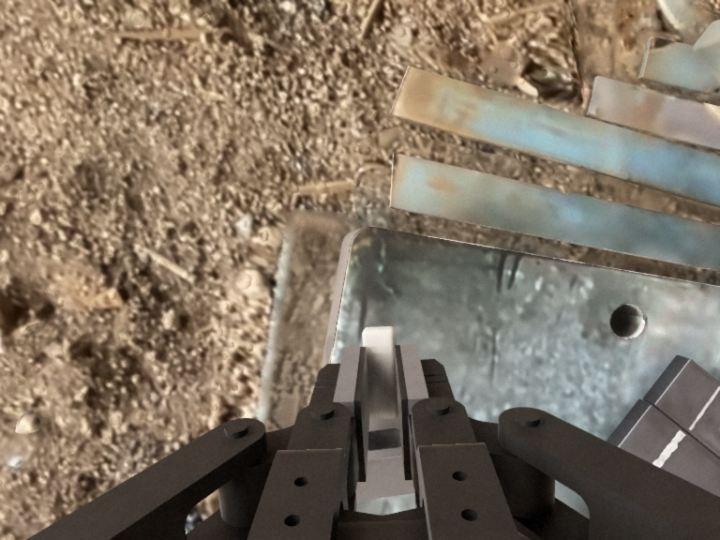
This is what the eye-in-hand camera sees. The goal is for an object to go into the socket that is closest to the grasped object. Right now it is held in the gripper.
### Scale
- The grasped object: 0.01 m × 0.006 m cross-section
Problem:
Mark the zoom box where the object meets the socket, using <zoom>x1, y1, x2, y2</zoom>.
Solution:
<zoom>280, 310, 450, 480</zoom>
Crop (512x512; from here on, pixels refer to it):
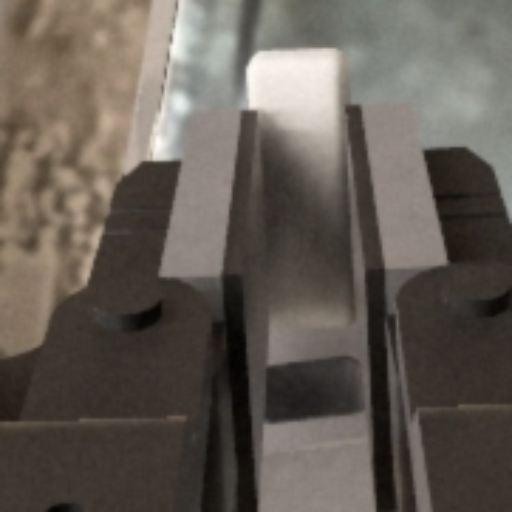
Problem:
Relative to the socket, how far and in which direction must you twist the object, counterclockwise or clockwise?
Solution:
Twist it 12° counterclockwise.
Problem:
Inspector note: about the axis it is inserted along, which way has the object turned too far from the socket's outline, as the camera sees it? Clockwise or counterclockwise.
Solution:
clockwise
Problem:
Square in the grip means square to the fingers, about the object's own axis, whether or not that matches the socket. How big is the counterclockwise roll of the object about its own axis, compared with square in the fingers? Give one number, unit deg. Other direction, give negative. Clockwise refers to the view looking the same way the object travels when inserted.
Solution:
-6
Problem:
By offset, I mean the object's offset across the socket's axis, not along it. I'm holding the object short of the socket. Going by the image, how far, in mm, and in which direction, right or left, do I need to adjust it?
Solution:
0.6 mm, left
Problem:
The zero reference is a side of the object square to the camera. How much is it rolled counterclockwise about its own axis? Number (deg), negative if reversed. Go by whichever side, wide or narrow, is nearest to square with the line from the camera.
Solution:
-7
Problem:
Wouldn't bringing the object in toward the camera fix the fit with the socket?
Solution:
Yes
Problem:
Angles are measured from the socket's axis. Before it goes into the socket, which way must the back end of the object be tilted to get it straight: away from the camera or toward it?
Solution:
The back end must be tilted 27° toward the camera.
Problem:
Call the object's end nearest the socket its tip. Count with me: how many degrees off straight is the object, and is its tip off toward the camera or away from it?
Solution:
27 degrees, toward the camera.
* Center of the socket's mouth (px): (309, 389)
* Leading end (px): (311, 320)
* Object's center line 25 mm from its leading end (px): (298, 82)
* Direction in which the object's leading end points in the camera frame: [0.06, 0.99, 0.10]
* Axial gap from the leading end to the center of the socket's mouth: 7.6 mm
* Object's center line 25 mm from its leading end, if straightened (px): (302, 138)
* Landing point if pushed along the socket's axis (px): (314, 370)
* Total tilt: 27 degrees
